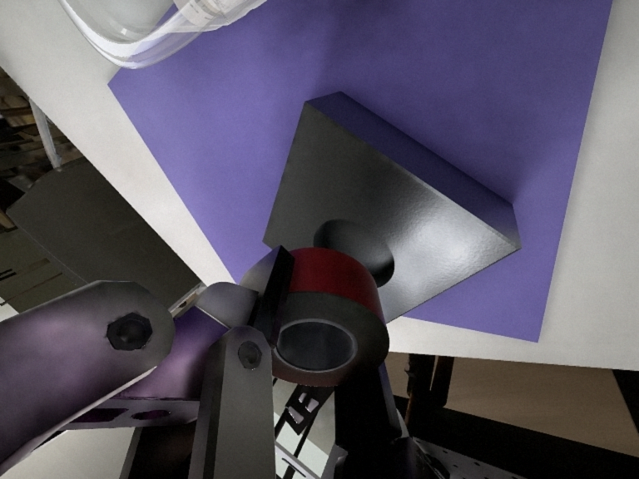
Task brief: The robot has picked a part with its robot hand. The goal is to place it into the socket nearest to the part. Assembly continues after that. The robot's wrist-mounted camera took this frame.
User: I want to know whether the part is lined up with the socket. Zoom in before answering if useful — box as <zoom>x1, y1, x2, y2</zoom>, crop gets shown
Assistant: <zoom>190, 110, 480, 400</zoom>
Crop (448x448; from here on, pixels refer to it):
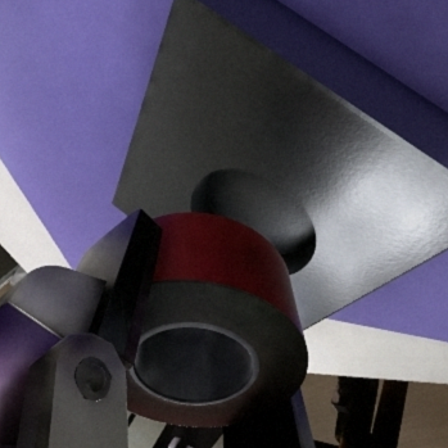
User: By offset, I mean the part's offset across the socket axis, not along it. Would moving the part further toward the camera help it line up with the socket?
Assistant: No
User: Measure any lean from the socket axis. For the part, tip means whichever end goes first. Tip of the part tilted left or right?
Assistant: Left
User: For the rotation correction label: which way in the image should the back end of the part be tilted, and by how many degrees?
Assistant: Left, 20.7°
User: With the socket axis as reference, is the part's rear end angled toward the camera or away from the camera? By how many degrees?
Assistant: toward, 17.3°
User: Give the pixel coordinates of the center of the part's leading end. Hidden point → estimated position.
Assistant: (197, 288)
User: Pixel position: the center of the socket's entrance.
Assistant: (247, 227)
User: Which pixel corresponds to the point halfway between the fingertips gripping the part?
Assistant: (196, 295)
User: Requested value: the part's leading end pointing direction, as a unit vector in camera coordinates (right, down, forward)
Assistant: [0.05, -0.51, 0.86]
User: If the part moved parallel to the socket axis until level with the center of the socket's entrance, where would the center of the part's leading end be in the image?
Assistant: (252, 203)
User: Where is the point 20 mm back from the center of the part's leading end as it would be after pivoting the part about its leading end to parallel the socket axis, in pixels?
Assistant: (158, 347)
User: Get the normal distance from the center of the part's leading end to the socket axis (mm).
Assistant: 12.8 mm
